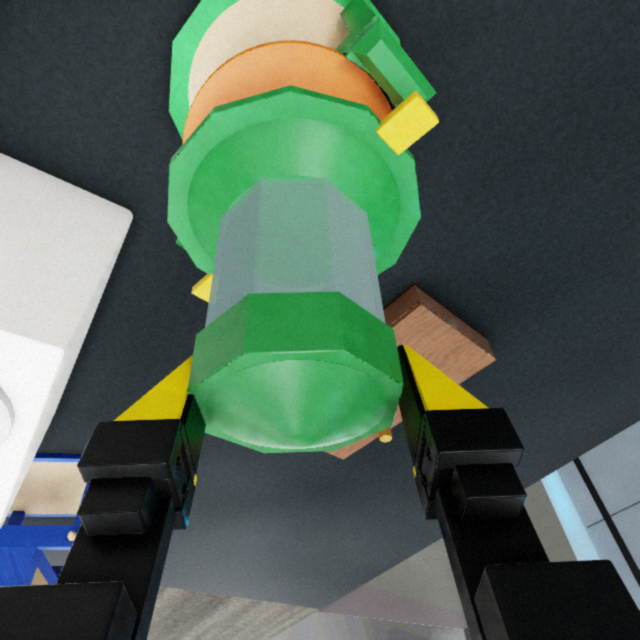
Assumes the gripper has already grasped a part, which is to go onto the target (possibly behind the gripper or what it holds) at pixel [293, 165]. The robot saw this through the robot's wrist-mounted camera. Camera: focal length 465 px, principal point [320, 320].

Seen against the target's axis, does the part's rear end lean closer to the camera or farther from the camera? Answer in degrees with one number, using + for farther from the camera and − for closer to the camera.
8

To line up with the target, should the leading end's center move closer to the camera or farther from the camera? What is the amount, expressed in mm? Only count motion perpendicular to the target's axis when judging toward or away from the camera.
closer, 1.3 mm

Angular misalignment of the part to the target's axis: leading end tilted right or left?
right
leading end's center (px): [295, 212]
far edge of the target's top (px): [298, 256]
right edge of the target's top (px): [400, 160]
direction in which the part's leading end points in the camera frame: [-0.04, -0.77, 0.63]
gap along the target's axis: 45.4 mm
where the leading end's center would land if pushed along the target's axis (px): [292, 168]
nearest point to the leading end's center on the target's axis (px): [296, 209]
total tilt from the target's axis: 9°
